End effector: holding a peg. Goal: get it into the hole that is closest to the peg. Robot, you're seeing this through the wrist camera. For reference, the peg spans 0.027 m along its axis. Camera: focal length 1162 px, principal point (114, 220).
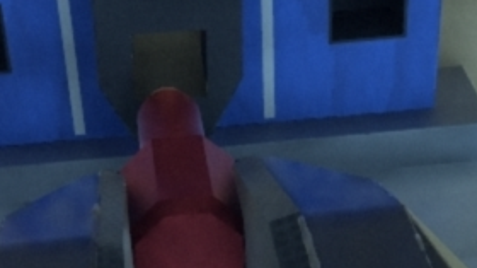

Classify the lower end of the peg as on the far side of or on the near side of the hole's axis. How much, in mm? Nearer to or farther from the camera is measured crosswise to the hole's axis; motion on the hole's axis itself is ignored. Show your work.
Leading end at (166, 104), hole at (170, 66)
Gap along the axis ≈ 1.2 mm
Pushed straight in, it lands at (166, 98)
Its miss has a component of 31.9 px to the far side
Scale that way ≈ 8.57 px/mm
Offset = 31.9 / 8.57 = 3.7 mm
So: 3.7 mm to the far side
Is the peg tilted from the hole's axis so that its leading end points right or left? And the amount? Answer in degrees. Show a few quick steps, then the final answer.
Leading end at (166, 104)
20 mm back along its center line: (182, 212)
If it were straight, that would be at (177, 214)
The difference has a component of 5.5 px right
At about 11.2 px/mm, that's 5.5 / 11.2 = 0.5 mm
Its rear end leans asin(0.5 / 20) = 1° that way, so its leading end points left
So: 1 degree left
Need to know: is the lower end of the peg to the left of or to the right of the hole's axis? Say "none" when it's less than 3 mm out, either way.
none
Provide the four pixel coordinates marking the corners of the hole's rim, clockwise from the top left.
(130, 34), (206, 29), (208, 96), (134, 101)
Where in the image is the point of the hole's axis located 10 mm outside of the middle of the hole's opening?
(175, 114)
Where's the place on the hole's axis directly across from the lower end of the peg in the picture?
(170, 71)
